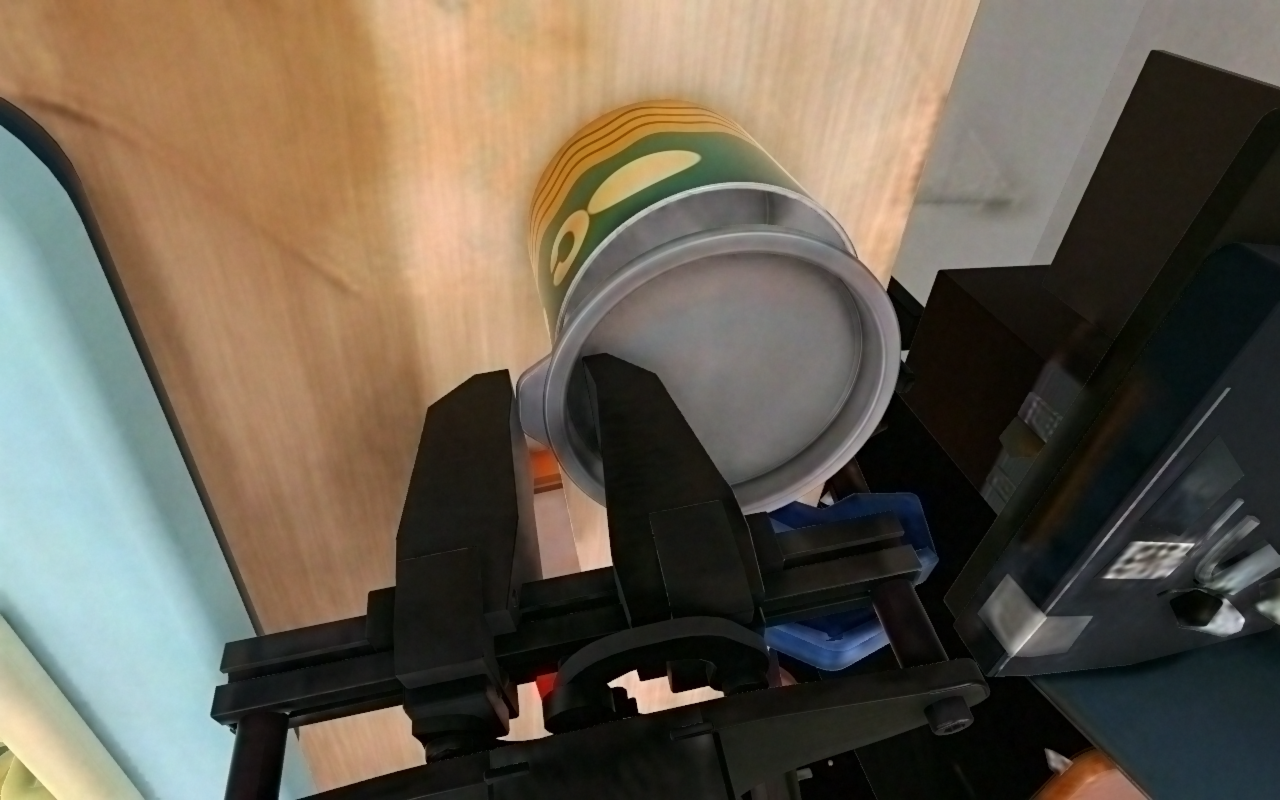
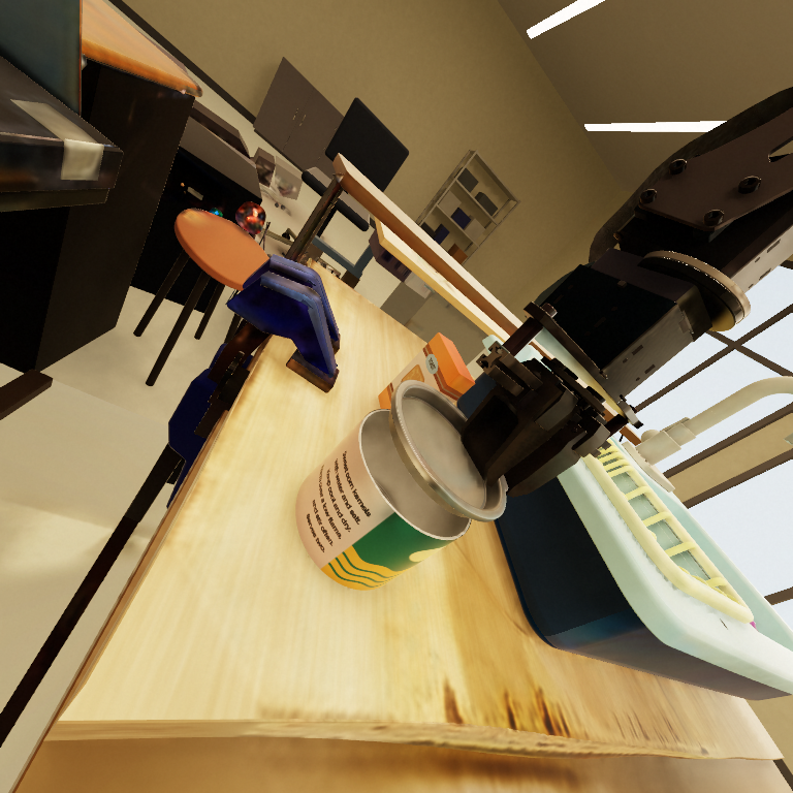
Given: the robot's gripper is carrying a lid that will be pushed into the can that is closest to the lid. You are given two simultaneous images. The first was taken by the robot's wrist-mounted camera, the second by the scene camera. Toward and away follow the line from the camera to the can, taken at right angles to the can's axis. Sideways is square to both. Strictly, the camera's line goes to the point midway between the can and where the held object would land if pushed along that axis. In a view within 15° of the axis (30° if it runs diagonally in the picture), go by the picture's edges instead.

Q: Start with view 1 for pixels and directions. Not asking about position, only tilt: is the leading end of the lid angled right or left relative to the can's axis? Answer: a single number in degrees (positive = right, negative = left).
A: 2

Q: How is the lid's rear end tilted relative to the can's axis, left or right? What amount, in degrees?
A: Left, 2°

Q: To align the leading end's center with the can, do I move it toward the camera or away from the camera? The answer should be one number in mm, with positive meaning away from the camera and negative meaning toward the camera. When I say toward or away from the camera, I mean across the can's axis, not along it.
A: 0

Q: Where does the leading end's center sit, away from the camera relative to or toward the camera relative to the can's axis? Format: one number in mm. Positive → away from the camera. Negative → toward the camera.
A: 0

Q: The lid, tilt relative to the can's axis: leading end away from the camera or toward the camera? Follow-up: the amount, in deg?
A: Away, 3°
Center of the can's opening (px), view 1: [713, 336]
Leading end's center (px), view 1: [714, 373]
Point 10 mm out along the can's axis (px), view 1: [728, 364]
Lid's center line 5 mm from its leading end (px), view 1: [721, 389]
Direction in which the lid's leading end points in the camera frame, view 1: [-0.17, -0.60, 0.78]
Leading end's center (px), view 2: [438, 452]
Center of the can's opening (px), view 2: [419, 466]
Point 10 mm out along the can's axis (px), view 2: [435, 453]
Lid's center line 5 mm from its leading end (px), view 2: [447, 446]
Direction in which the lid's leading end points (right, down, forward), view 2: [-0.68, 0.60, 0.43]
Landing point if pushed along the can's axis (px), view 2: [423, 465]
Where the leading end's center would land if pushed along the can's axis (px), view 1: [700, 345]

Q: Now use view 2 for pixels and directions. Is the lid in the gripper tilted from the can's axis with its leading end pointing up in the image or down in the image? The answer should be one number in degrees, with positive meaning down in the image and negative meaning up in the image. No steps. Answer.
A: -3
